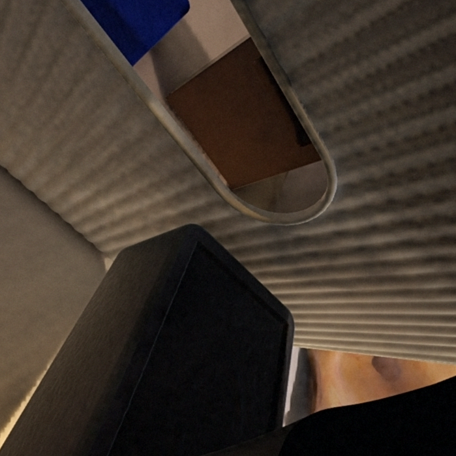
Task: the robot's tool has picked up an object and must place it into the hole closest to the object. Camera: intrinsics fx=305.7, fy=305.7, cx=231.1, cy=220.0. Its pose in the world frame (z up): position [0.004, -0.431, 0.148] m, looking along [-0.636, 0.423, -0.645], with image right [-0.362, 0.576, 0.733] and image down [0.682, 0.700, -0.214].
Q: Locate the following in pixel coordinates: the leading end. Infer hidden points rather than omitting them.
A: [215, 279]
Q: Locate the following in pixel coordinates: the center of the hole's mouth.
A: [304, 94]
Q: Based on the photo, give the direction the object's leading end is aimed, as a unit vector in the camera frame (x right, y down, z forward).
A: [0.25, -0.73, 0.64]
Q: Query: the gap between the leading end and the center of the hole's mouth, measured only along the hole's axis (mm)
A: 118 mm
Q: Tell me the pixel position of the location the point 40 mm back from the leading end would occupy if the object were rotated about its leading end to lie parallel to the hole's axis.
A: [142, 426]
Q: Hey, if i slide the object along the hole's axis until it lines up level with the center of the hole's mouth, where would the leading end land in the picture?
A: [300, 106]
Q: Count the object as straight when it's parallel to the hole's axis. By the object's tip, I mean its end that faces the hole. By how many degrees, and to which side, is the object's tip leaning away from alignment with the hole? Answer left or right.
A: 7 degrees, left
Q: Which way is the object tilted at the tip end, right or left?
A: Left
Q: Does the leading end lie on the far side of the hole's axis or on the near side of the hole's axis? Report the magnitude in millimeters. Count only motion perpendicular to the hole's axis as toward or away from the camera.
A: Far side, 7 mm
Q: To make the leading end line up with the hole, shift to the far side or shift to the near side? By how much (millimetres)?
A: Near side, 7 mm
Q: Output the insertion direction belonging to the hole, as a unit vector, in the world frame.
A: [-1.00, 0.00, 0.00]
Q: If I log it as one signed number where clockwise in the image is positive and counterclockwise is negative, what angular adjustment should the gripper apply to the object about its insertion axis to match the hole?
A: 2°
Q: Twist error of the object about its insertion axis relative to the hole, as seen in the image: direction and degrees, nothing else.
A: counterclockwise 2°
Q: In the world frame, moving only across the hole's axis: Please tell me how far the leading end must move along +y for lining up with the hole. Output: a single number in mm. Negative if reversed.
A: -4
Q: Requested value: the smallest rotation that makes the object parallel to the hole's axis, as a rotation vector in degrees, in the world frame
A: [0, 4, -6]
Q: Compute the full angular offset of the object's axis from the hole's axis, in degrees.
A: 7°
